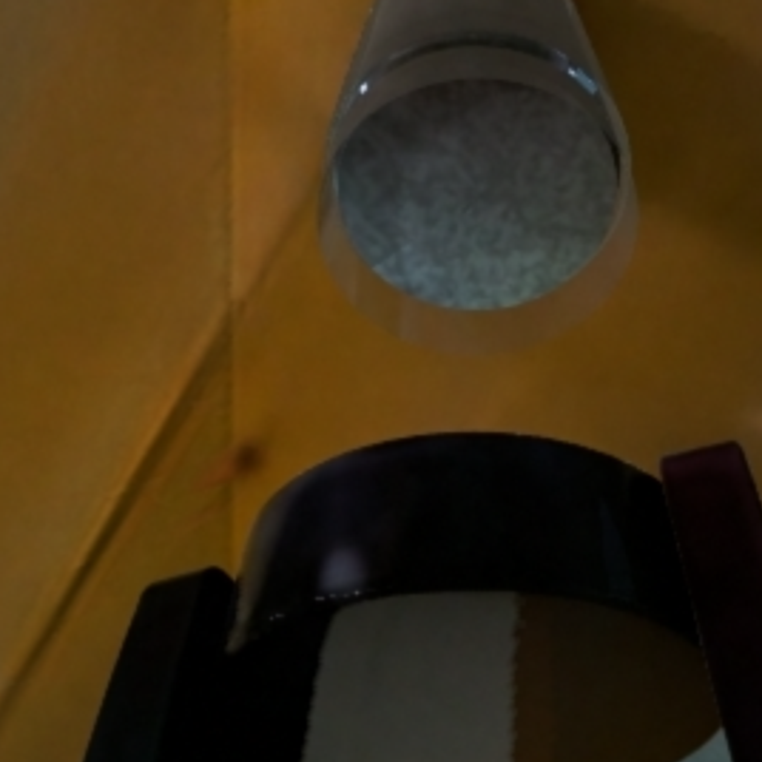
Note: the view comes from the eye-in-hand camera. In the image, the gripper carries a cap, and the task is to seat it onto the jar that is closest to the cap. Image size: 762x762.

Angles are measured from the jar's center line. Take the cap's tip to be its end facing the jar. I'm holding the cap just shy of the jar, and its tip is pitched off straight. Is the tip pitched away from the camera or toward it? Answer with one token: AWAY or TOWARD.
TOWARD
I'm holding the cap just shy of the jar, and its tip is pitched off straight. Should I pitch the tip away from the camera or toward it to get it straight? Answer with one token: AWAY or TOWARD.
AWAY
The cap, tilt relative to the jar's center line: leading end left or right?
right
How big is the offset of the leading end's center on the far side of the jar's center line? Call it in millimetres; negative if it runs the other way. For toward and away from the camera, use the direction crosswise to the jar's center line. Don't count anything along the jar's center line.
18.9
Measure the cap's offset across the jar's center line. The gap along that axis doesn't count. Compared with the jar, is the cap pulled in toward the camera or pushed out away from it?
Pushed out
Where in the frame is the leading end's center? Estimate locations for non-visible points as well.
[477, 572]
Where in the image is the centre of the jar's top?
[478, 197]
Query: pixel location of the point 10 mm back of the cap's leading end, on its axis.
[475, 681]
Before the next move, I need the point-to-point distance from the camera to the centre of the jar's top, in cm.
10.6 cm
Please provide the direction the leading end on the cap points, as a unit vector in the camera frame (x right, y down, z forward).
[-0.01, -0.61, 0.79]
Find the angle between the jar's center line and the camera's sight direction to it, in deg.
29
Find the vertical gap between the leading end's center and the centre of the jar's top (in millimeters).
41.9
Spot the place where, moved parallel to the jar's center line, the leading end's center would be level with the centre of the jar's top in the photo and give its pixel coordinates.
[473, 313]
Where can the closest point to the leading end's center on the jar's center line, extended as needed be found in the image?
[484, 430]
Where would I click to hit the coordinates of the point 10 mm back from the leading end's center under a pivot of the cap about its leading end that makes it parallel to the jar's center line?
[478, 673]
